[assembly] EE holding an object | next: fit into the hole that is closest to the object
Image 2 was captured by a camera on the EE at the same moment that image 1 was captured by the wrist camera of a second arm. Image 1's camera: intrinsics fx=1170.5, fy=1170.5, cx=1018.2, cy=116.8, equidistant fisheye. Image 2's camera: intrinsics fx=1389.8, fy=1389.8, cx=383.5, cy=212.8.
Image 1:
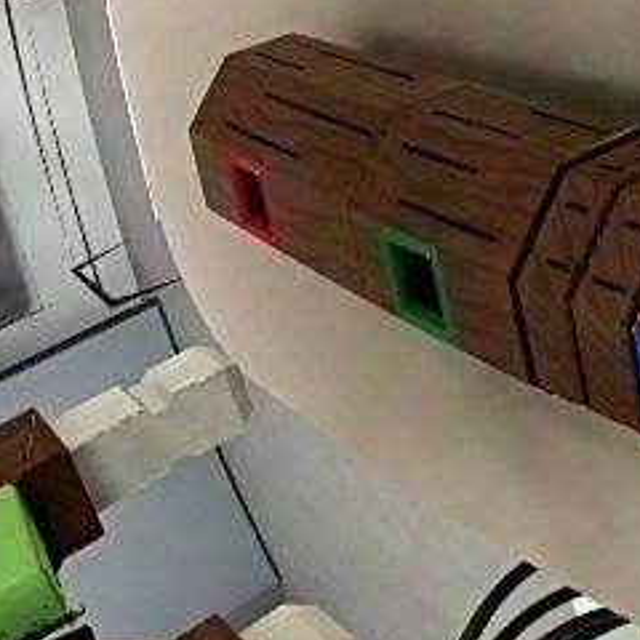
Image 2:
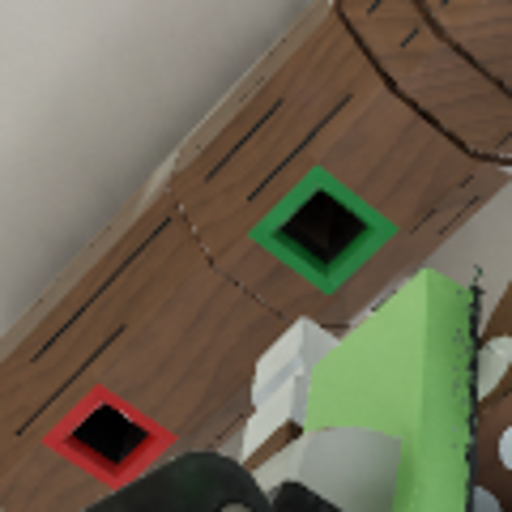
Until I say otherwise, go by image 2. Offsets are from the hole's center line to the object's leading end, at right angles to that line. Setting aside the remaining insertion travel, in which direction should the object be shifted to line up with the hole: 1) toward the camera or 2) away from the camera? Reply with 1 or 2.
2
